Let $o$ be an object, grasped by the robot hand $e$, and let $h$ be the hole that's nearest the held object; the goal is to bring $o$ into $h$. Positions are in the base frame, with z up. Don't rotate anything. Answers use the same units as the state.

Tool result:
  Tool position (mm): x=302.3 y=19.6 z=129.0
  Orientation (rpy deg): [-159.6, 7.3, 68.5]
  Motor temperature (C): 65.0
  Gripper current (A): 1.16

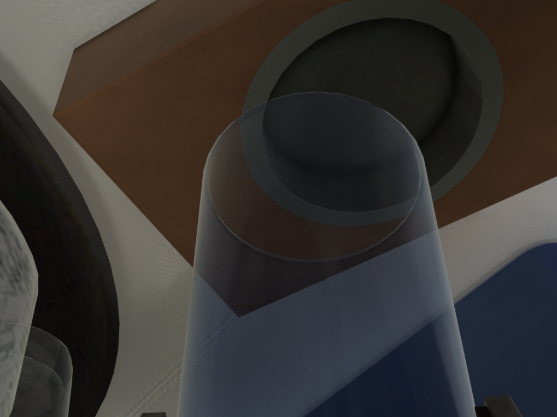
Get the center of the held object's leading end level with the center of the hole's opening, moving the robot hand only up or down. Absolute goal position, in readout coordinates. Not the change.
x=302.3 y=19.6 z=119.7

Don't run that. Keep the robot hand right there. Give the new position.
x=302.3 y=19.6 z=129.0
